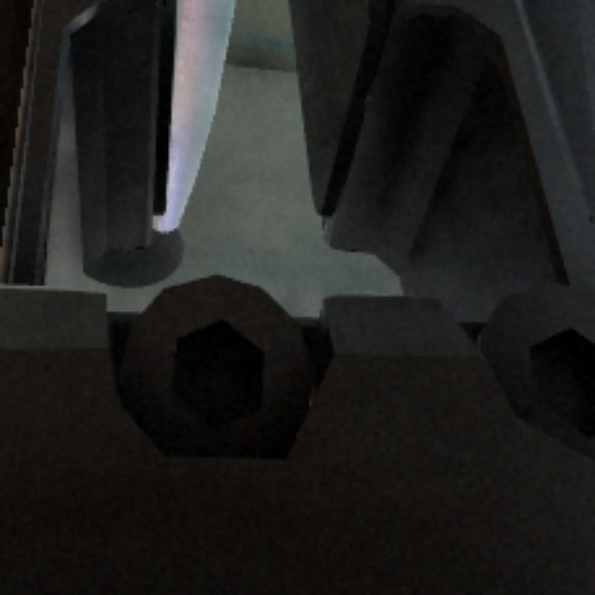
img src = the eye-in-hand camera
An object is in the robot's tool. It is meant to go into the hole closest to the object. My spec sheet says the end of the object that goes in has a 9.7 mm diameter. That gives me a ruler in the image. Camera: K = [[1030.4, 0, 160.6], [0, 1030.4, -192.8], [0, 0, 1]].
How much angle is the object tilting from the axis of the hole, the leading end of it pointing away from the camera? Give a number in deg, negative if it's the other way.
-0.3

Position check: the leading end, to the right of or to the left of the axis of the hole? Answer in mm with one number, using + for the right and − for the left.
+4.3

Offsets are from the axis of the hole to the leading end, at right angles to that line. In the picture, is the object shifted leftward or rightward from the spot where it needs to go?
It's shifted rightward.

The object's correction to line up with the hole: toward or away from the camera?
Away

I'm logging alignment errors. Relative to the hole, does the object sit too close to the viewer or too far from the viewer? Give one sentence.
It sits too close to the viewer.

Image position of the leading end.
(162, 224)

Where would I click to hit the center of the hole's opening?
(124, 242)

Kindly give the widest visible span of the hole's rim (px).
119 px

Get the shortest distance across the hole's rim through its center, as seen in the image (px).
85 px

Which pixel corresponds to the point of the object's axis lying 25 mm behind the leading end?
(186, 39)

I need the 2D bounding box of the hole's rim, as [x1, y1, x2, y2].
[64, 201, 183, 287]

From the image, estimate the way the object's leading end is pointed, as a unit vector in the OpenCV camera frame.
[-0.10, 0.95, 0.30]

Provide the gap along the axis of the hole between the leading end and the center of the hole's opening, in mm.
6.7 mm

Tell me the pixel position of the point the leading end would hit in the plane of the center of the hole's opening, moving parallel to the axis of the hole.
(156, 270)

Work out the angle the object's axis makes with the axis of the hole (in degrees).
0.8°
